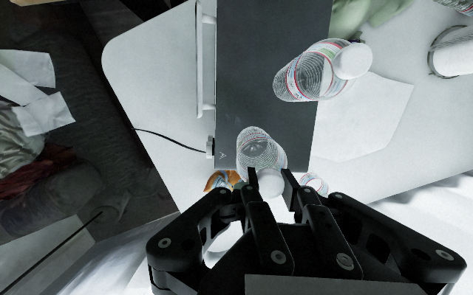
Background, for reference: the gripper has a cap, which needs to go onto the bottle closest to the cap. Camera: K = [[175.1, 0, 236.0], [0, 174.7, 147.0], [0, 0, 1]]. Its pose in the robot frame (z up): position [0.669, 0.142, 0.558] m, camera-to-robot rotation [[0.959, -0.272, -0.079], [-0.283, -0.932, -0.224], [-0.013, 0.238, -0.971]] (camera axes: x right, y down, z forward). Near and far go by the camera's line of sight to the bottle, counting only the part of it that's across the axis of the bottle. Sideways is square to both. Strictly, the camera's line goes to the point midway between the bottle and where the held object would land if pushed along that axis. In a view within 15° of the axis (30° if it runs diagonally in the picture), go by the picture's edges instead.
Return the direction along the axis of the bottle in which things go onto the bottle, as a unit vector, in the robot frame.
[0.00, 0.00, -1.00]

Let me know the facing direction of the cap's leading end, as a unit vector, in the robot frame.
[0.05, 0.16, -0.99]

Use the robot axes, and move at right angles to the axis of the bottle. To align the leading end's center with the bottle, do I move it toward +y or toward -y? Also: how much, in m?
-y, 0.0034 m

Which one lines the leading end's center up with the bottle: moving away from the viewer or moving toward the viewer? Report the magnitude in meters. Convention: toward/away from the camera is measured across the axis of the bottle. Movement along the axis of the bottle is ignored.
Away, 0.0035 m

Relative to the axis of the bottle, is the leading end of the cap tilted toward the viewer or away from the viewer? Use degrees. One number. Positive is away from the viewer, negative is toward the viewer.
-9

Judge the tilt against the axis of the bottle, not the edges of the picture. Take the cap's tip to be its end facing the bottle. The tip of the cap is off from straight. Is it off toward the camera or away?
toward

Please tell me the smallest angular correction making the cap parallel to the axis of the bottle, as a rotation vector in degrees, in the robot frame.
[-9, 3, 0]
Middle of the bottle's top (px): (266, 174)
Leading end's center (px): (267, 180)
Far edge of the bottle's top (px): (270, 186)
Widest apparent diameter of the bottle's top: 27 px
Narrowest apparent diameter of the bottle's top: 24 px
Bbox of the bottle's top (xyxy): [252, 161, 279, 187]
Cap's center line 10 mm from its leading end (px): (269, 186)
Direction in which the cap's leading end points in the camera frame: [0.01, -0.40, 0.92]
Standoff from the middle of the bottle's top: 0.0204 m
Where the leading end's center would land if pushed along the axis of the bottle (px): (264, 171)
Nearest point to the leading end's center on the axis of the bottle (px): (269, 183)
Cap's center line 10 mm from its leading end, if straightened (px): (269, 185)
